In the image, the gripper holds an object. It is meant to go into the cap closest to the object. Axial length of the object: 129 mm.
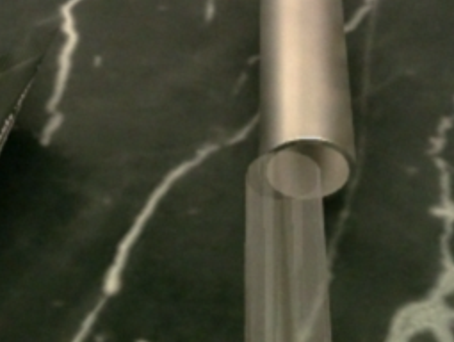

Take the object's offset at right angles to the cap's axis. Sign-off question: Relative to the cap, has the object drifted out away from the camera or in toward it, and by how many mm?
In toward the camera, 2.5 mm

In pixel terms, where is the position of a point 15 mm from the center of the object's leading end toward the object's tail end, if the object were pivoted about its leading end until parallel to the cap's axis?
[284, 265]

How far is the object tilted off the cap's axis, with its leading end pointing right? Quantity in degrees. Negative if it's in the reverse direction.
-1

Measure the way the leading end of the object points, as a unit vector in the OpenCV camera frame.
[0.00, -0.66, 0.76]

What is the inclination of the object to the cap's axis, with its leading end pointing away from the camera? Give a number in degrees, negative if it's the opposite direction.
-1

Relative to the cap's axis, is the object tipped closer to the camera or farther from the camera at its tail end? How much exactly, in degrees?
1° farther

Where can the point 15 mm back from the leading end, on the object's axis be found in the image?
[285, 266]

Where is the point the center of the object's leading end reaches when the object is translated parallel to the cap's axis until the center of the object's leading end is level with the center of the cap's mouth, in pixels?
[283, 161]

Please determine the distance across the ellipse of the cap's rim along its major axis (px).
82

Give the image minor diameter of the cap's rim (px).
55

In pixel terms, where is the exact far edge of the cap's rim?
[308, 199]

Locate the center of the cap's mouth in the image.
[307, 172]

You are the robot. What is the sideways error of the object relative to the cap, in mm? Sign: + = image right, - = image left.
-3.5 mm

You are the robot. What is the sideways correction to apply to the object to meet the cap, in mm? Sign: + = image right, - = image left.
+3.5 mm

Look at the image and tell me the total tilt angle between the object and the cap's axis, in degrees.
1

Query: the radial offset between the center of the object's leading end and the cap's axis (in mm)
4.2
